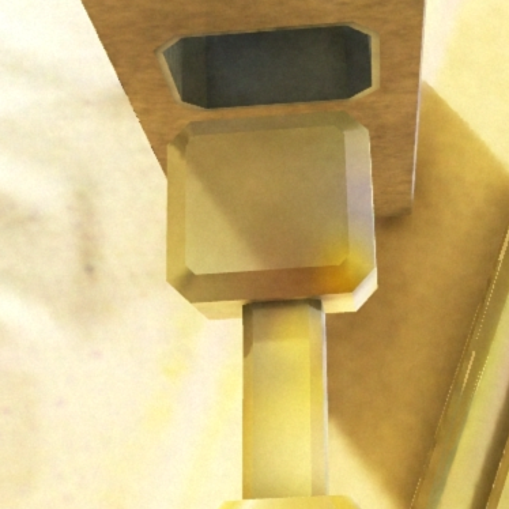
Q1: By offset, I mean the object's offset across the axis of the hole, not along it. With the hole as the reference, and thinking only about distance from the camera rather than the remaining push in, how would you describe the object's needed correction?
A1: Closer to the camera
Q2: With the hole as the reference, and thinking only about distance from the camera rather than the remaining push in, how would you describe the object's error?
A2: Further from the camera than the target
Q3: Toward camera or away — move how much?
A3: 3.1 mm toward the camera.
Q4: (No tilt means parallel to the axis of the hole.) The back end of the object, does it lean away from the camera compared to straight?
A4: Yes
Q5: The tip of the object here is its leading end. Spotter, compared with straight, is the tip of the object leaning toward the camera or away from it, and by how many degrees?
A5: Toward the camera, 6°
